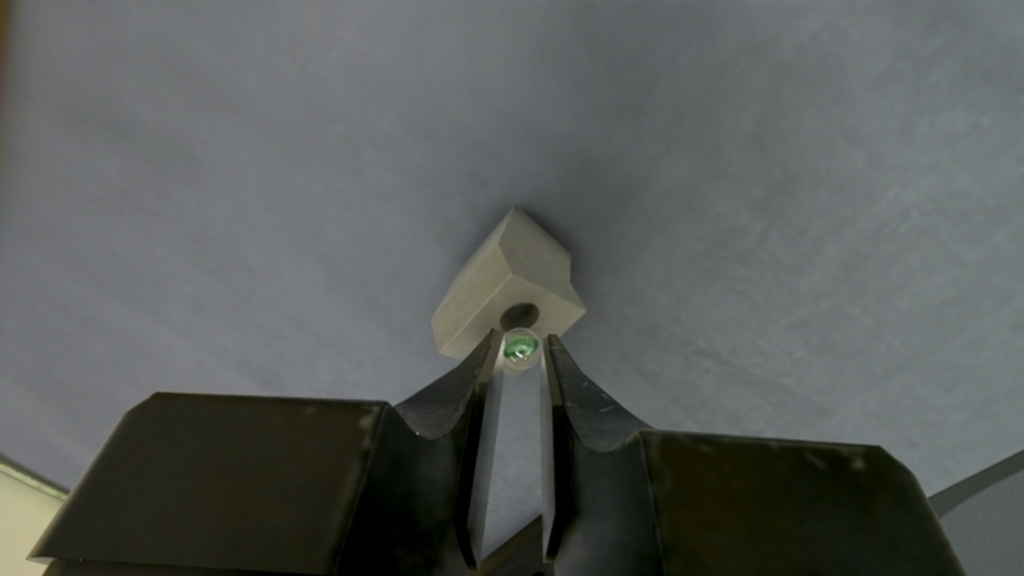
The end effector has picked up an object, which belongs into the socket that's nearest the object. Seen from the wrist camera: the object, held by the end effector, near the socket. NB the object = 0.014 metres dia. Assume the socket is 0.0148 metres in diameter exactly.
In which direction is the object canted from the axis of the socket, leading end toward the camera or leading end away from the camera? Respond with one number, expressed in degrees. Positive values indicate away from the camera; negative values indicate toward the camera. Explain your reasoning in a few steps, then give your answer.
If it were straight, the object would be seen about 51° from end-on
It's seen about 60° from end-on
Its tail end leans 60 - 51 = 9° away from the camera, so its leading end points toward the camera
Final answer: -9
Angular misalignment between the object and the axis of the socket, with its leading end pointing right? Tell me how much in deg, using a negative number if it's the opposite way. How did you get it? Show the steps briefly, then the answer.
Leading end at [515, 331]
10 mm back along its center line: [523, 356]
If it were straight, that would be at [524, 353]
The difference has a component of 1.6 px left
At about 3.01 px/mm, that's 1.6 / 3.01 = 0.5 mm
Its tail end leans asin(0.5 / 10) = 3° that way, so its leading end points right
Final answer: +3
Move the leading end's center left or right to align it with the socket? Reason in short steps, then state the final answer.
Leading end at [515, 331], socket at [519, 318]
Gap along the axis ≈ 4.5 mm
Pushed straight in, it lands at [511, 322]
Its miss has a component of 9.4 px left
Scale that way ≈ 2.82 px/mm
Offset = 9.4 / 2.82 = 3.3 mm
Final answer: right
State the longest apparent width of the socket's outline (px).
42 px
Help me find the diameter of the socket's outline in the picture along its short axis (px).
27 px
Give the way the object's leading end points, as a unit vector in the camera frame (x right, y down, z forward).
[-0.28, -0.77, 0.58]
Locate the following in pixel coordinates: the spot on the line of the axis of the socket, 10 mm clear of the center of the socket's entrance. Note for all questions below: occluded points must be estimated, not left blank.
[528, 338]
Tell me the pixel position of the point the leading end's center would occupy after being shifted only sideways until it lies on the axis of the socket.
[523, 327]
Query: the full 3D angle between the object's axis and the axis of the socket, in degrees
10°
